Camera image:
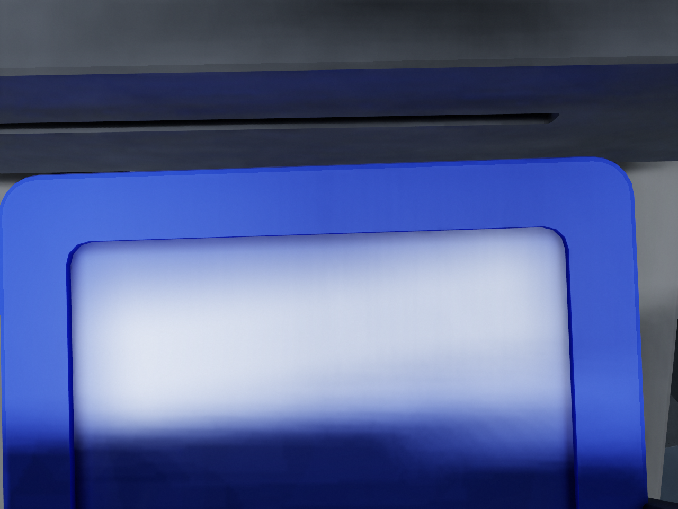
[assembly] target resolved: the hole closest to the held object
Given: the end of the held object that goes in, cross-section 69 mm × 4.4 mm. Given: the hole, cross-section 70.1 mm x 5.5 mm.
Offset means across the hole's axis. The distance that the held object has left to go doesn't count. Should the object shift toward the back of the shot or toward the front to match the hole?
Toward the back

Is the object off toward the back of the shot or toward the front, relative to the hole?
Toward the front

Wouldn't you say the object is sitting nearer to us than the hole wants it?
Yes

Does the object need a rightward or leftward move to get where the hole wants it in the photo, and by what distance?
Leftward, 6.1 mm

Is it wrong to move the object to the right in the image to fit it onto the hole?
Yes

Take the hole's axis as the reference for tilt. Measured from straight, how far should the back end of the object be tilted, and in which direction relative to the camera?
2°, toward the camera
